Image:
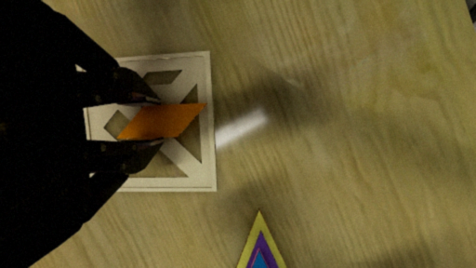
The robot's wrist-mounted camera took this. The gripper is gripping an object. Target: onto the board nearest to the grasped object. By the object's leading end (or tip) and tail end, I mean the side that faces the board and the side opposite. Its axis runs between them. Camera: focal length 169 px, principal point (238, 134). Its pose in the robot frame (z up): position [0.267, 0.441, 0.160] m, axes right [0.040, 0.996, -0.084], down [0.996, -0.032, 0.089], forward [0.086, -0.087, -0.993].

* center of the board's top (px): (147, 126)
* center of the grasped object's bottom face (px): (161, 121)
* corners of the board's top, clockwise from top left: (82, 64), (205, 55), (212, 187), (96, 187)
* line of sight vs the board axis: 33°
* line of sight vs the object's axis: 29°
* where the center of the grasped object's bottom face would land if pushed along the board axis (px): (163, 121)
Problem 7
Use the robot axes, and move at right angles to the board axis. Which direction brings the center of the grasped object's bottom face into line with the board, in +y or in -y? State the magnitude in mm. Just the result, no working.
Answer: -y, 16.1 mm
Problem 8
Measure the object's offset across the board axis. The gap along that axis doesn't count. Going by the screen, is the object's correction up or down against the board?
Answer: The correction is down on the screen.
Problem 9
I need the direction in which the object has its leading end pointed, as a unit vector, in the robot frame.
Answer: [-0.01, -0.01, -1.00]
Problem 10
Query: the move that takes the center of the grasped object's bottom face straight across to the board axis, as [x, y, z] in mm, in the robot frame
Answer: [4.1, -16.1, 0.0]
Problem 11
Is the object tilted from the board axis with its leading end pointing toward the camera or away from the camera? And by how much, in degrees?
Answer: 0°
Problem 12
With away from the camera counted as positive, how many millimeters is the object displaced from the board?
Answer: -16.2 mm
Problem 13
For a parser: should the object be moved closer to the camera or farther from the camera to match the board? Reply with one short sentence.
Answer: It should be moved farther from the camera.
